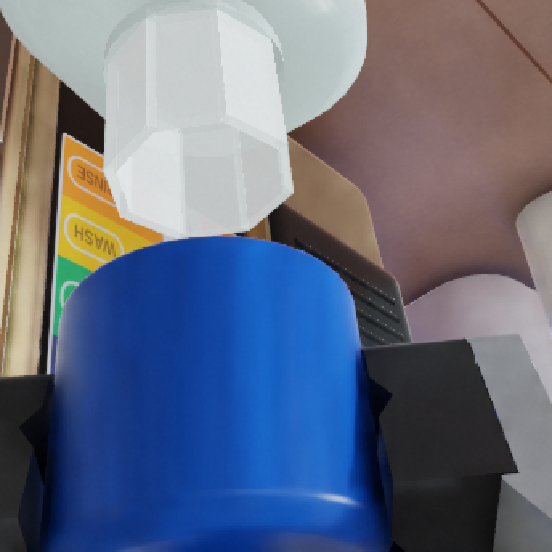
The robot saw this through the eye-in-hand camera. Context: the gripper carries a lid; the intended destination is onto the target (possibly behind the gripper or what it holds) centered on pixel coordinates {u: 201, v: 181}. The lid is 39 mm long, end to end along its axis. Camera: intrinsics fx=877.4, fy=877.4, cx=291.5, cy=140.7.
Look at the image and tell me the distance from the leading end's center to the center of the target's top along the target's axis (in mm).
23.2 mm

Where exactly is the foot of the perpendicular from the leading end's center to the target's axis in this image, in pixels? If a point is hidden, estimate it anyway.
x=211, y=348

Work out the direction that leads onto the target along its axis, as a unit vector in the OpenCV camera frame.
[-0.12, -0.72, 0.68]

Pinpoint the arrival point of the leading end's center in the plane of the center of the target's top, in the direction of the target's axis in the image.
x=199, y=150

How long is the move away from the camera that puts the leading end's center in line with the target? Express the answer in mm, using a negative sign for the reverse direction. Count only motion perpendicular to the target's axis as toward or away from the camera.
5.5

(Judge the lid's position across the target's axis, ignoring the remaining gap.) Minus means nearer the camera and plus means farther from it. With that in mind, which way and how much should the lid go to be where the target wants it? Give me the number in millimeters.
+5.5 mm

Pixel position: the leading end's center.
x=209, y=319

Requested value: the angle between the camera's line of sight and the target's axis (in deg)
49°

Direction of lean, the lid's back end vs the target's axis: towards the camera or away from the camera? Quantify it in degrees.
away, 1°

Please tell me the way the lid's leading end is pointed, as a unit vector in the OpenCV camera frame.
[-0.10, -0.73, 0.68]

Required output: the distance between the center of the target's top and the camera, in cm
10.8 cm

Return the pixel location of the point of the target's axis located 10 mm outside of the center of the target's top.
x=205, y=247

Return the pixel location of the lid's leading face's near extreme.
x=204, y=231

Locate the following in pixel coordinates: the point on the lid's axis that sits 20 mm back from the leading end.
x=218, y=525

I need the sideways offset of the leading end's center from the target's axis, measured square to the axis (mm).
5.5 mm
